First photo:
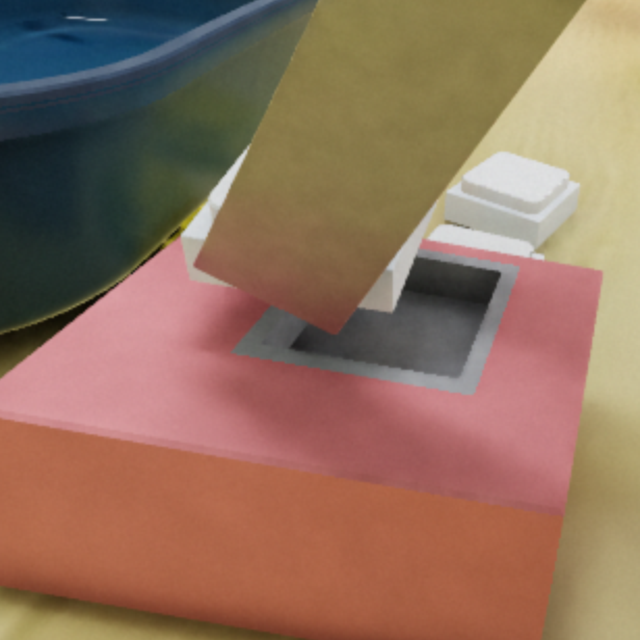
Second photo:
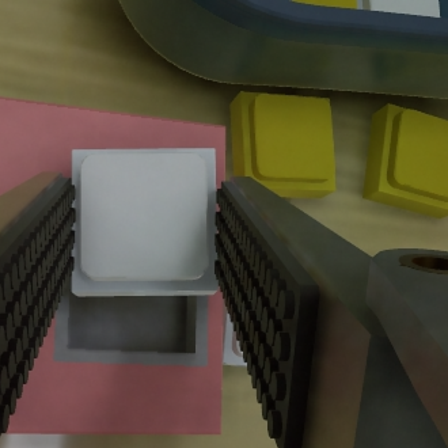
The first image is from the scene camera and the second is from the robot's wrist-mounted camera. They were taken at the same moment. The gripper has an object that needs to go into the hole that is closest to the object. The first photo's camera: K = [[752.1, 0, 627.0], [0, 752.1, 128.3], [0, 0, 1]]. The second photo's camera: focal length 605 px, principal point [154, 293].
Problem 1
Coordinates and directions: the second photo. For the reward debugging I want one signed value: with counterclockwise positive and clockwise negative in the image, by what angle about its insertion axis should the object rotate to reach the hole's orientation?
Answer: -3°

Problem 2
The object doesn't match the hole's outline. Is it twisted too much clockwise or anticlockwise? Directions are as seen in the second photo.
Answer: anticlockwise

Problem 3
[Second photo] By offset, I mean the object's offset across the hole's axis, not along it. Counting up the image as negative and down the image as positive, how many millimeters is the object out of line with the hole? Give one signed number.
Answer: -11.7 mm

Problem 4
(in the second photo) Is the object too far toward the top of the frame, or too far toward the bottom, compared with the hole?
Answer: Too far toward the top

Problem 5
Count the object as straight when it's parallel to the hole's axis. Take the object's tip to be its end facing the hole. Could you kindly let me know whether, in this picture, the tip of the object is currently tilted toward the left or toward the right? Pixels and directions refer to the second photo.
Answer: The tip is tilted toward the right.

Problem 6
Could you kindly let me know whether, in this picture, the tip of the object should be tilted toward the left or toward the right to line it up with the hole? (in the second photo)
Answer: The tip should be tilted toward the left.

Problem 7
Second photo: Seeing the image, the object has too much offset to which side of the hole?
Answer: The left

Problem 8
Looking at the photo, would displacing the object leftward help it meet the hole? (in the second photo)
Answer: No

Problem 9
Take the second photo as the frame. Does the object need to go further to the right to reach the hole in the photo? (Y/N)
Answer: Y
